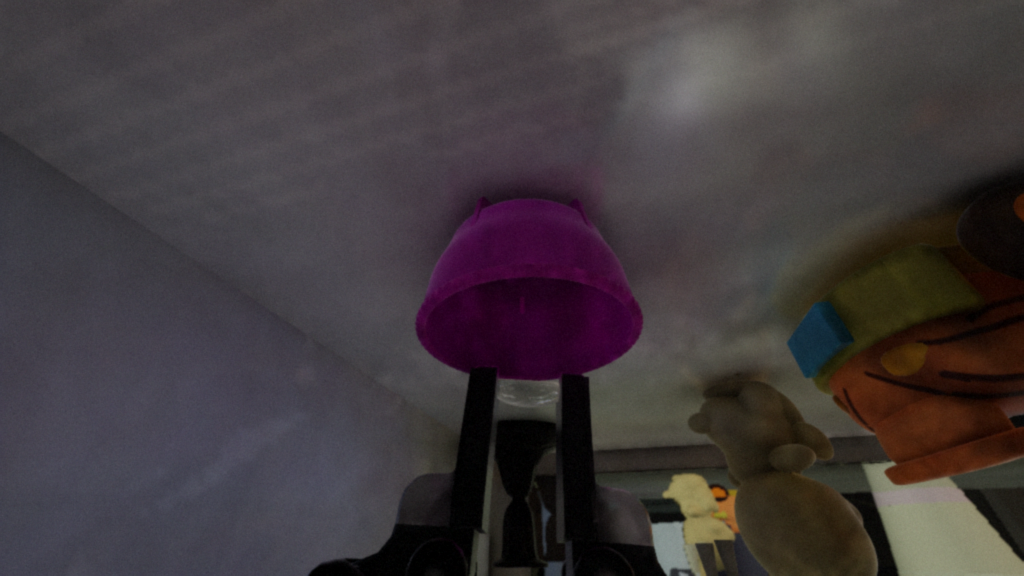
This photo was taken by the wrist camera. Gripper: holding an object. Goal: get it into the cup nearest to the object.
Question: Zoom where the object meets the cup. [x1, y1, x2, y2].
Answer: [400, 100, 830, 530]
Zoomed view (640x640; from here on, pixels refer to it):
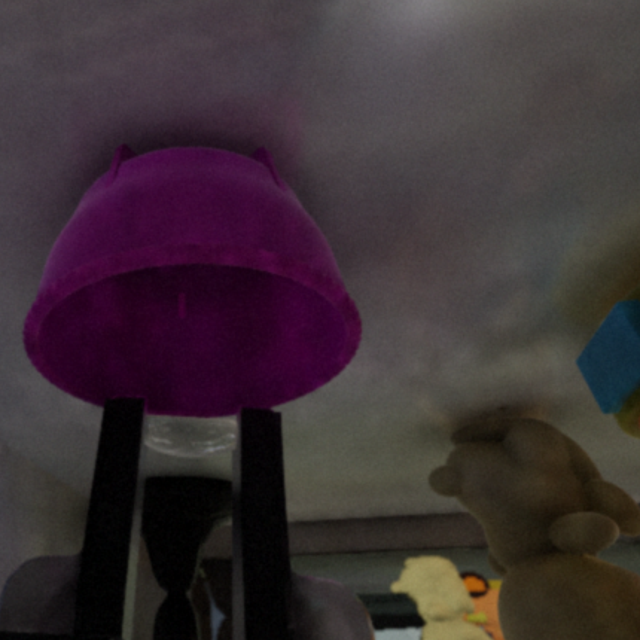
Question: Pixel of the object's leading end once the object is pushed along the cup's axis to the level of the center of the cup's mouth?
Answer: (189, 393)
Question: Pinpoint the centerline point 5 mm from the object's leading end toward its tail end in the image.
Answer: (189, 443)
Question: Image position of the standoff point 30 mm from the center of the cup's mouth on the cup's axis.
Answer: (196, 541)
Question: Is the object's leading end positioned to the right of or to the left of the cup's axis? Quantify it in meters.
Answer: left, 0.0005 m
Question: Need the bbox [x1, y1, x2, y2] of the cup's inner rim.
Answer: [36, 265, 346, 415]
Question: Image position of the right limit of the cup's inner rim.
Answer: (344, 354)
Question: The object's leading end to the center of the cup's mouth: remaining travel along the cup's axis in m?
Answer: 0.0050 m
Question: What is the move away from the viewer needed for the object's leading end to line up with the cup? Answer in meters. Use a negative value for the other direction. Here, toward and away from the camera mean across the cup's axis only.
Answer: -0.0154
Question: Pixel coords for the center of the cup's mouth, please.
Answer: (191, 357)
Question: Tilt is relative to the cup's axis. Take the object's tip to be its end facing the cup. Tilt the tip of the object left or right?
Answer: Left
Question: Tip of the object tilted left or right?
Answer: Right
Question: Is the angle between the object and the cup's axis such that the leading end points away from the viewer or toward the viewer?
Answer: toward
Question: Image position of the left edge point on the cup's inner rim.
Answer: (40, 361)
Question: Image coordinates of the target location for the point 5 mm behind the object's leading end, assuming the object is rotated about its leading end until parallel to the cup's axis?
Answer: (190, 442)
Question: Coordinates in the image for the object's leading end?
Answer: (190, 417)
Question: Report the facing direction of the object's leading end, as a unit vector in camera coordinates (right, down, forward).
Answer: [0.06, -0.97, 0.25]
